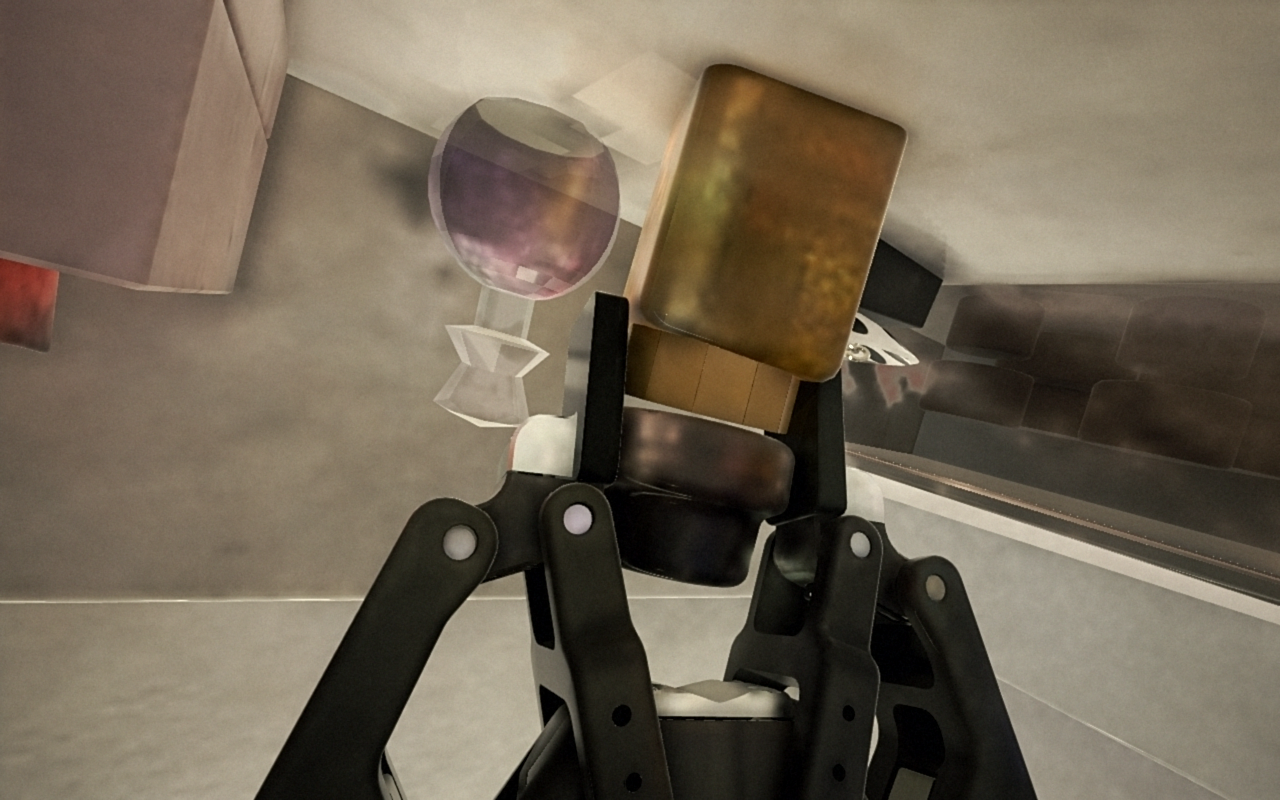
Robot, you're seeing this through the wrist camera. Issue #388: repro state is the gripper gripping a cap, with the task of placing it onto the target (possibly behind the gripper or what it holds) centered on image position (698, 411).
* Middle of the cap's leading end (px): (691, 427)
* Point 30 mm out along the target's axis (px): (665, 541)
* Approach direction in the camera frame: [0.24, -0.97, -0.03]
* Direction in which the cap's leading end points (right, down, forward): [0.20, -0.97, 0.15]
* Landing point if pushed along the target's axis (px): (695, 410)

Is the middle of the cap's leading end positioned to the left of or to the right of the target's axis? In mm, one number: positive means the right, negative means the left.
-0.7

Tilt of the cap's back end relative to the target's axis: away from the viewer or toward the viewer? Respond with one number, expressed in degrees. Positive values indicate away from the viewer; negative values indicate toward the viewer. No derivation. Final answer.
-10

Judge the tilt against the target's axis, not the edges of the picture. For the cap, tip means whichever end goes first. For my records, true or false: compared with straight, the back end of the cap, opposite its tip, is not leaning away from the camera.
True
